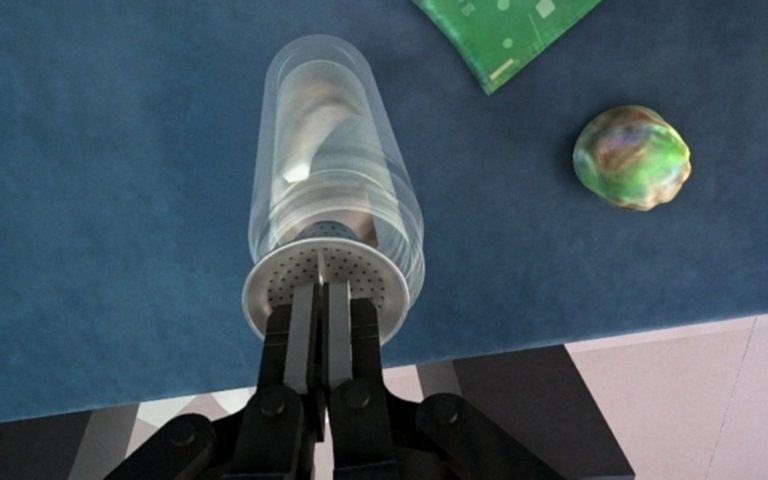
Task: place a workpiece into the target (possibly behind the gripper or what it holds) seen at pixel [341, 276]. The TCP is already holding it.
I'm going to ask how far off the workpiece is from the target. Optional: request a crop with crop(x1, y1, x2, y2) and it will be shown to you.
crop(210, 110, 570, 470)
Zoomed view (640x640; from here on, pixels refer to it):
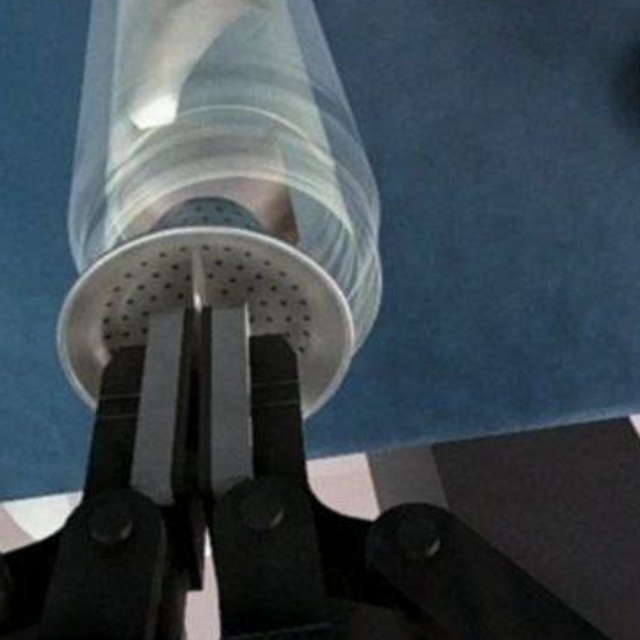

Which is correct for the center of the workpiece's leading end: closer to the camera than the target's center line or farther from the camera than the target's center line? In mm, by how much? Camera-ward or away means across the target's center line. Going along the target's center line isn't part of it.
13.3 mm closer

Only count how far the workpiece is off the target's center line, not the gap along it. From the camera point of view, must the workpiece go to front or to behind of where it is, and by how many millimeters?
To behind, 13.3 mm

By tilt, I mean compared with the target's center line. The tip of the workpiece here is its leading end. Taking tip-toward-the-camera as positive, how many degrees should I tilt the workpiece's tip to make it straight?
-5.4 degrees

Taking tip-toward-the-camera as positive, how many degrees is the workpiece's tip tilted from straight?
5.4 degrees

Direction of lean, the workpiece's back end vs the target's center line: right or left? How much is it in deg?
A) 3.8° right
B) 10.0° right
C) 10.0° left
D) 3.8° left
D

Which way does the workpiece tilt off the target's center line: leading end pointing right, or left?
Right
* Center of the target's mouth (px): (234, 296)
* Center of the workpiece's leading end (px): (209, 243)
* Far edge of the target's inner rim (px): (244, 400)
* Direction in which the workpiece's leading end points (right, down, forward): [-0.06, -0.59, 0.81]
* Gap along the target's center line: 2.6 mm
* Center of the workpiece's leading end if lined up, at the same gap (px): (235, 303)
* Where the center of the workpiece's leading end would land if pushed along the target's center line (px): (208, 235)
